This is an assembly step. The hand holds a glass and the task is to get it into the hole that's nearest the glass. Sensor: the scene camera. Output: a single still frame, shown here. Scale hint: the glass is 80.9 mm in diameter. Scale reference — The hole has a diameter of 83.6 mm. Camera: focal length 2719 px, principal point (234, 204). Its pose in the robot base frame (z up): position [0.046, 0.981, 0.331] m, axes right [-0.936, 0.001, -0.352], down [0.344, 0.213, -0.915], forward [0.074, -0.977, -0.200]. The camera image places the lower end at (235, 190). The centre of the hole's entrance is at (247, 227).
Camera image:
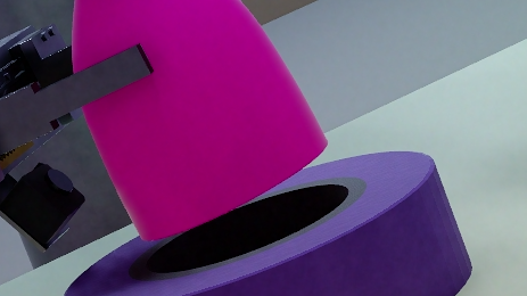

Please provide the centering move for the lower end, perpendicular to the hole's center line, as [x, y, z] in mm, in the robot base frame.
[0.8, -0.8, 0.0]
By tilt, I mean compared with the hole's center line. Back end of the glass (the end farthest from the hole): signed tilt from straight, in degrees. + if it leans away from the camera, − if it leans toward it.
3°
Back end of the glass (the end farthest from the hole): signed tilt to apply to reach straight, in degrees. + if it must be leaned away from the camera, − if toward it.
-3°
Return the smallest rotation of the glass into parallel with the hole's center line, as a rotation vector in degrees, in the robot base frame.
[-2, -7, 0]
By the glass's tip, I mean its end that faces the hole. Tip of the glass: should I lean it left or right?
Left.
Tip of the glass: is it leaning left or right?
Right.
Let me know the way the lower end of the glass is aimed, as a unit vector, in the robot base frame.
[-0.12, 0.04, -0.99]
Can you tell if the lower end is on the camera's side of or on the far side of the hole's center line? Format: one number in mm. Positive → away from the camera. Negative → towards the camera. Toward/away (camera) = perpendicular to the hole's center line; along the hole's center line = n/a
-1
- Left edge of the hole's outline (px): (145, 266)
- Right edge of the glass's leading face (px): (328, 142)
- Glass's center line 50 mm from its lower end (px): (175, 76)
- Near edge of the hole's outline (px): (255, 249)
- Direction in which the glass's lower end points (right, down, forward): [0.46, 0.88, 0.15]
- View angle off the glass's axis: 82 degrees
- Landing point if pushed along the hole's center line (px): (249, 227)
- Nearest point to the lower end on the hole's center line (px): (233, 191)
